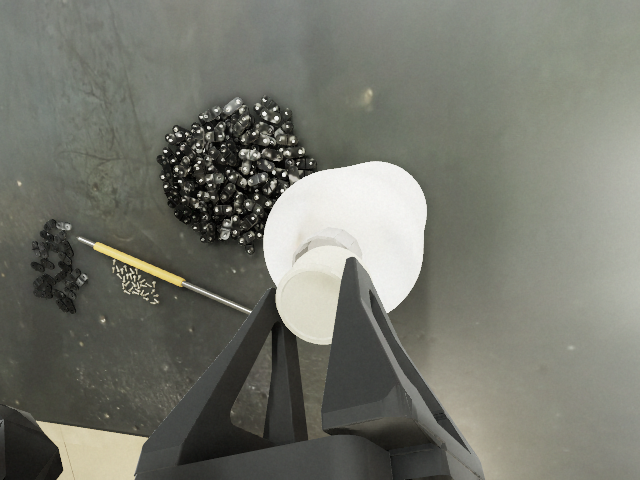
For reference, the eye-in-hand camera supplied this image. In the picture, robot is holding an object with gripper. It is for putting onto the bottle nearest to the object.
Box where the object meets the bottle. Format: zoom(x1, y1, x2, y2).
zoom(260, 190, 420, 350)
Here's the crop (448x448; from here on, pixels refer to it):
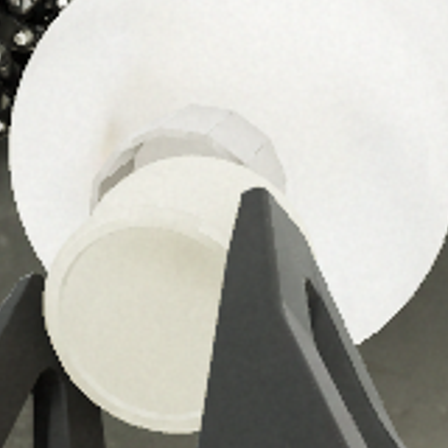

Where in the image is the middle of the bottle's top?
[175, 217]

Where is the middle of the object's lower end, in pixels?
[201, 266]

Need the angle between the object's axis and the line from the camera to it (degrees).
26 deg

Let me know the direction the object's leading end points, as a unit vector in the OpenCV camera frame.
[0.30, -0.23, 0.93]

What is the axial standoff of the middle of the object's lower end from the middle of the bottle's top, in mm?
4 mm

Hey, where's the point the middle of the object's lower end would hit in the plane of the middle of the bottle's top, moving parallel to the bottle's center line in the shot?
[206, 258]

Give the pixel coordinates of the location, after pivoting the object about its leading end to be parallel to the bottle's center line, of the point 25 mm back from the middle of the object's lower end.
[160, 323]

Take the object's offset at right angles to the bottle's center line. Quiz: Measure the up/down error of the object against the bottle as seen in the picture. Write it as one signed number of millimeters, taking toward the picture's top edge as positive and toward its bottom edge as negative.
-7 mm

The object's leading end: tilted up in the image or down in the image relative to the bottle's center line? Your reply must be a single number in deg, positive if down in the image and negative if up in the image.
-1
